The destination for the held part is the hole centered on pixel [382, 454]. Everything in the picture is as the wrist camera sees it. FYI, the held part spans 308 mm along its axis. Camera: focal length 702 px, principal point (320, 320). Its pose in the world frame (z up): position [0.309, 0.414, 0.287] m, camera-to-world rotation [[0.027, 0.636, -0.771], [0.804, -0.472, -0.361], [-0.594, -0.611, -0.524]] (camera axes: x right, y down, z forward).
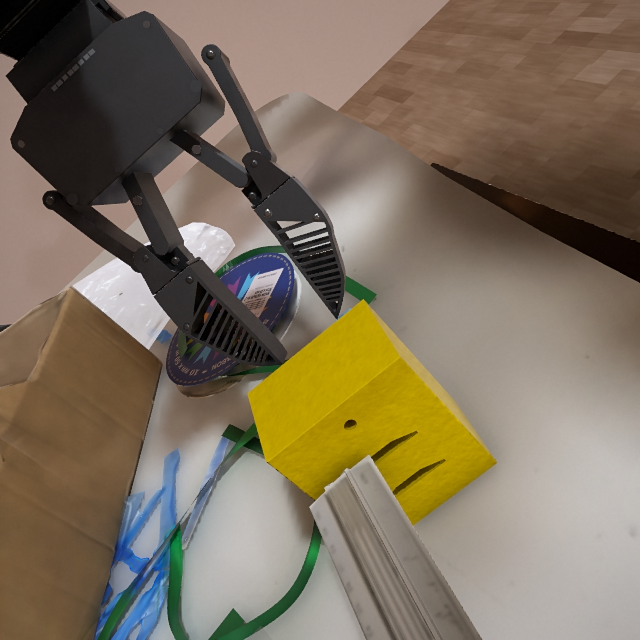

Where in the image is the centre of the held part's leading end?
(337, 480)
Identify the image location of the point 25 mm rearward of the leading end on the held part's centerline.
(358, 520)
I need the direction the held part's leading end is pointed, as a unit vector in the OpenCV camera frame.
[-0.28, -0.39, 0.88]
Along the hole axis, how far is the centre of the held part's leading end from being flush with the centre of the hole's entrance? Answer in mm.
5.5 mm
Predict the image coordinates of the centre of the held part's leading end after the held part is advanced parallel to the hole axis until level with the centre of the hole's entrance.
(334, 470)
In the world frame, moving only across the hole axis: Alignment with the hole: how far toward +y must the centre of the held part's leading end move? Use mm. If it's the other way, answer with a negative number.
17.8
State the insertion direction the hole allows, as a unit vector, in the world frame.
[-0.96, -0.27, 0.00]
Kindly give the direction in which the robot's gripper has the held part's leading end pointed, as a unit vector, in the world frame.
[-0.93, -0.36, -0.06]
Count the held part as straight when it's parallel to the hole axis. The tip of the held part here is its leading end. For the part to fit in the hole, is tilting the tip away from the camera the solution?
No
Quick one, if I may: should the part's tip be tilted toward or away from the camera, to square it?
Toward
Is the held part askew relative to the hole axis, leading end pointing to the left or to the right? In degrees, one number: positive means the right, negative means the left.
-4
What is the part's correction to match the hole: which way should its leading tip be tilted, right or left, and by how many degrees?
Right, 4 degrees
